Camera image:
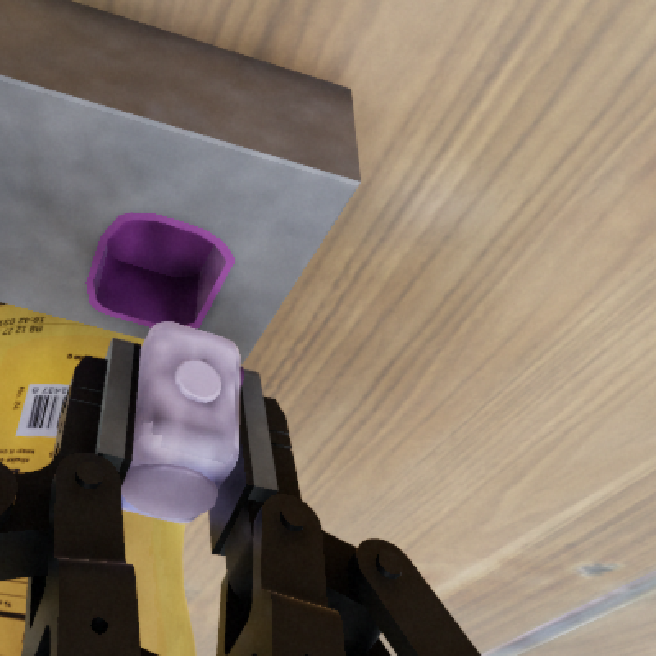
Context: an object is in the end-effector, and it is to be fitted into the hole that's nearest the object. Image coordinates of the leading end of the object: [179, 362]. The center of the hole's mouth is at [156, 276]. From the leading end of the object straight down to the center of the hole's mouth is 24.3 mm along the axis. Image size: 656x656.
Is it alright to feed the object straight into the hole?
No. Tilt the object's tail end 3 deg away from the camera, pivoting on its leading end. Shift the object 9 mm left and 2 mm toward the camera. Then push it straight in.

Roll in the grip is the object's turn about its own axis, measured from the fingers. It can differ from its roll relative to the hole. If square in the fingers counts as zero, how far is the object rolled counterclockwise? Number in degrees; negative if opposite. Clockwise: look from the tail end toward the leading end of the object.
-1

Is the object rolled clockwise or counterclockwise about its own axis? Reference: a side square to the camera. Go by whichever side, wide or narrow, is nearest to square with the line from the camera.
clockwise

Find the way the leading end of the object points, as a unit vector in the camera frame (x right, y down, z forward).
[0.07, -0.66, 0.75]

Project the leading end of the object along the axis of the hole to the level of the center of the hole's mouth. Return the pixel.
[188, 285]

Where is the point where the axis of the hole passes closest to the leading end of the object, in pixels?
[144, 353]

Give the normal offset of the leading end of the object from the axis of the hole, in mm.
9 mm
